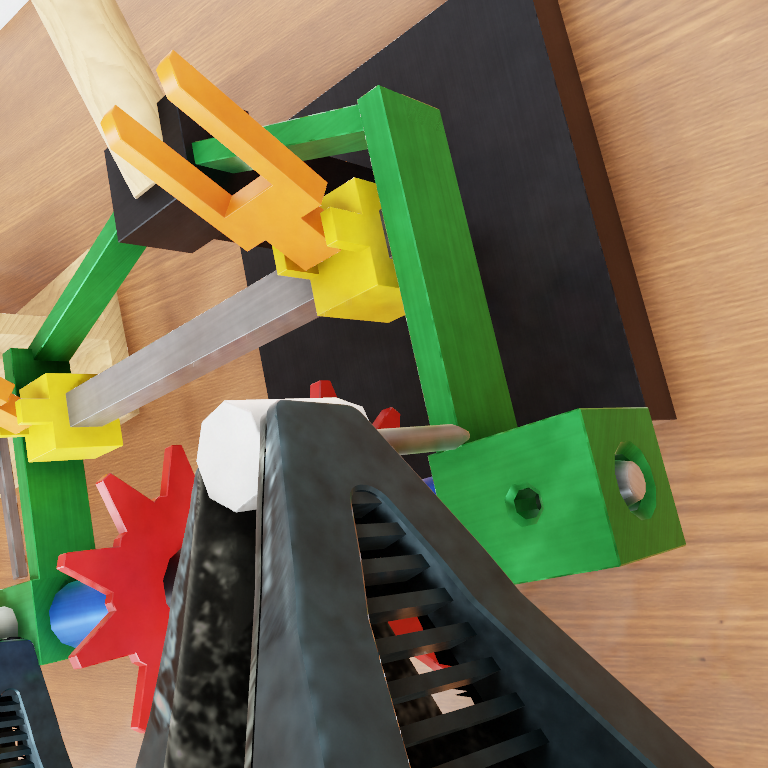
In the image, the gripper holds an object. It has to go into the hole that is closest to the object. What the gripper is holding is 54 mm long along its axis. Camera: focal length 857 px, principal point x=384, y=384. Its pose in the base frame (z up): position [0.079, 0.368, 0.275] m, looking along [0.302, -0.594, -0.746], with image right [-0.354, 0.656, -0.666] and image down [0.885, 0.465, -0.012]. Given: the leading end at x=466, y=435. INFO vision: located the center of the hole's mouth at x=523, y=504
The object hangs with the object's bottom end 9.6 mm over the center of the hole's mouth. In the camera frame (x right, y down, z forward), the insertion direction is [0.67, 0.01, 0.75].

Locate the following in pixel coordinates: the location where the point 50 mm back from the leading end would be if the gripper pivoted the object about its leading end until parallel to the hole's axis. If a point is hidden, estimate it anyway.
x=251, y=447
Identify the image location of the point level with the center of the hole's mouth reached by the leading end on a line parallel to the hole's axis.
x=496, y=433
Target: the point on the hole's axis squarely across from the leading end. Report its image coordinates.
x=494, y=509
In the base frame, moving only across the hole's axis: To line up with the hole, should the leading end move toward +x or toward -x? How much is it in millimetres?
+x, 8.4 mm
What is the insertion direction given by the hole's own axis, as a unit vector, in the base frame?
[0.00, 0.00, -1.00]
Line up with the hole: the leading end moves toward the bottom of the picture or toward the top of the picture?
Down
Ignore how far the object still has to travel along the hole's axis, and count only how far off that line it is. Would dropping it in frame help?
Yes
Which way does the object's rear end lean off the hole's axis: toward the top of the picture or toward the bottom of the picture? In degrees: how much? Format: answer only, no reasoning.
Down, 1°
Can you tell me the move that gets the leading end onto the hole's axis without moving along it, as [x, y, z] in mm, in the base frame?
[8.4, 11.4, 0.0]
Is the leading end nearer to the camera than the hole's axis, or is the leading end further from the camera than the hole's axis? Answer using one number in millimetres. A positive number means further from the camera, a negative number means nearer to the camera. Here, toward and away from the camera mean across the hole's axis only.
4.0
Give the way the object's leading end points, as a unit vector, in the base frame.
[-0.02, -0.01, -1.00]
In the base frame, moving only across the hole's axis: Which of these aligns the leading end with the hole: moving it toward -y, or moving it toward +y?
+y
